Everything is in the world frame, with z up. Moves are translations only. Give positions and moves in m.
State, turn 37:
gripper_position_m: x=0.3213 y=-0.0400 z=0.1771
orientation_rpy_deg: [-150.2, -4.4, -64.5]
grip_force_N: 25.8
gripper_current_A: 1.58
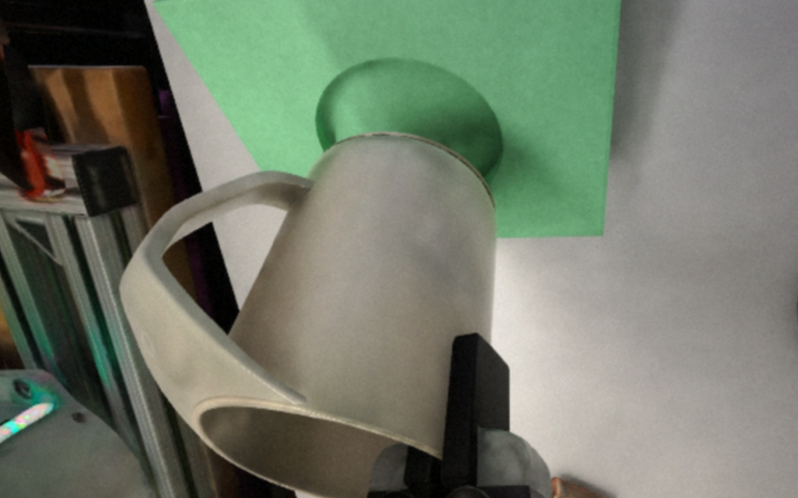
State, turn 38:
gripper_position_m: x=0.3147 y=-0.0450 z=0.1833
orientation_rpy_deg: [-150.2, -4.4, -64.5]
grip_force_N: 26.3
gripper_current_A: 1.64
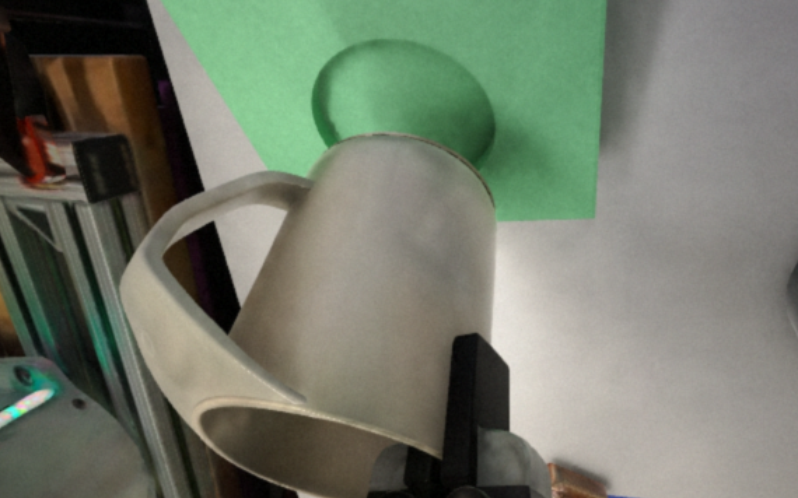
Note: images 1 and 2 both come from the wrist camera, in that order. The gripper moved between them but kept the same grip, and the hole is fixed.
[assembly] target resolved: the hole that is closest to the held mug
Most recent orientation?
[-150.2, -4.4, -64.5]
